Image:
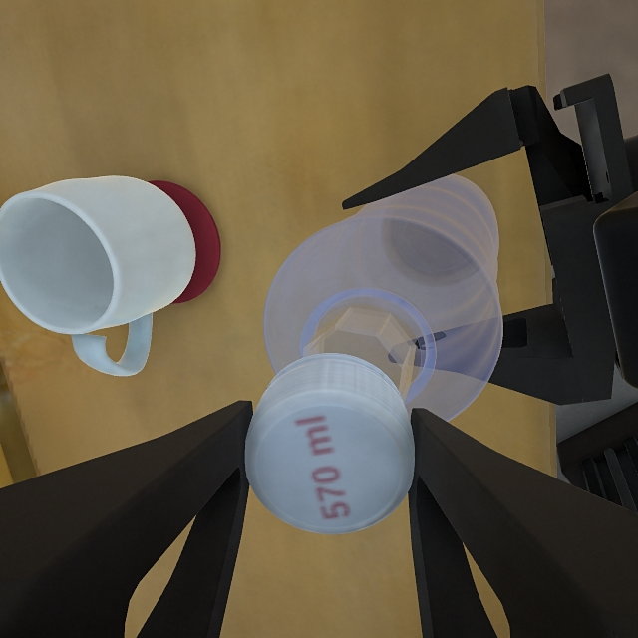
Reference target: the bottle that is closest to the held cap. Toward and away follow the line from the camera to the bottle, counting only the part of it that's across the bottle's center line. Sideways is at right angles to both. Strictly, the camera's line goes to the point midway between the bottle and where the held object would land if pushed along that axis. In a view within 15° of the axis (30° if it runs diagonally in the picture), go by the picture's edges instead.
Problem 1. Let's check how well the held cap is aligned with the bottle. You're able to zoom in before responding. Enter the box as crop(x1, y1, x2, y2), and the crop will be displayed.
crop(200, 290, 470, 560)
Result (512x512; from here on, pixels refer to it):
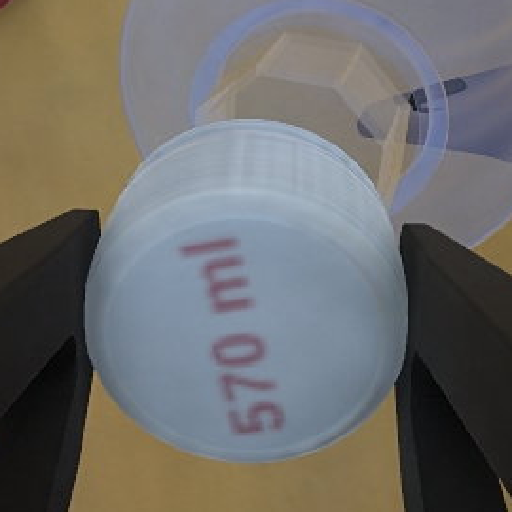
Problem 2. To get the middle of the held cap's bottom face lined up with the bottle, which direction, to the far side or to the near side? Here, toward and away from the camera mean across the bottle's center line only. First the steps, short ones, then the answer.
Leading end at [250, 243], bottle at [288, 166]
Gap along the axis ≈ 15.5 mm
Pushed straight on, it lands at [282, 186]
Its miss has a component of 20.9 px to the far side
Scale that way ≈ 6.89 px/mm
Offset = 20.9 / 6.89 = 3.0 mm
Answer: near side
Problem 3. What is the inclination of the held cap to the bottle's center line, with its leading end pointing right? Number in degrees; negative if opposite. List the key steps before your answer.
Leading end at [250, 243]
10 mm back along its center line: [247, 291]
If it were straight, that would be at [225, 286]
The difference has a component of 20.8 px right
At about 9.44 px/mm, that's 20.8 / 9.44 = 2.2 mm
Its rear end leans asin(2.2 / 10) = 13° that way, so its leading end points left
Answer: -13
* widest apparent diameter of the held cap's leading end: 278 px
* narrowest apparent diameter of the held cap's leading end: 241 px
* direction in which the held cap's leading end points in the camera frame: [0.06, -0.35, 0.94]
